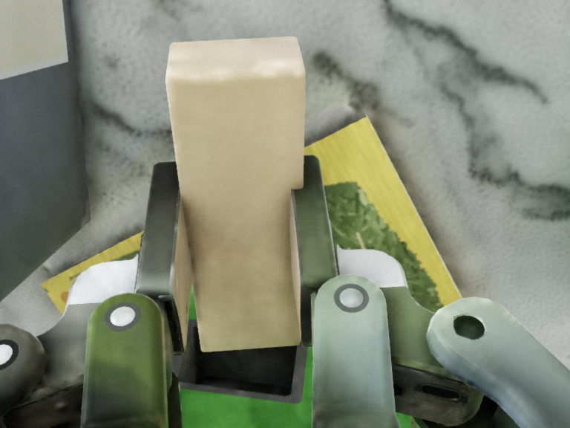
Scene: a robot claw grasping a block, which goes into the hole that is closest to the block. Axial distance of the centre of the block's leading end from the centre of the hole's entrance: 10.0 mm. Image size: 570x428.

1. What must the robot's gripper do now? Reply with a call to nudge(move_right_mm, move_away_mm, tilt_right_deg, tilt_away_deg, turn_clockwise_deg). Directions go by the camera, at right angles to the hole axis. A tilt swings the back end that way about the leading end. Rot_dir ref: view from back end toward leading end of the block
nudge(-2.7, -2.1, 4, 1, 12)
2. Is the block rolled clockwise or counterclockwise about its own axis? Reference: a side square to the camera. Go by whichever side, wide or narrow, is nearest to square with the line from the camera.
clockwise
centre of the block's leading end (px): [249, 327]
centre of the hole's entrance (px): [239, 358]
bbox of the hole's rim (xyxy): [175, 324, 299, 396]
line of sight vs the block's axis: 41°
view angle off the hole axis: 39°
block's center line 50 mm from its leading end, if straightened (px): [250, 165]
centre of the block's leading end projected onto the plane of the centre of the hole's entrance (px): [249, 352]
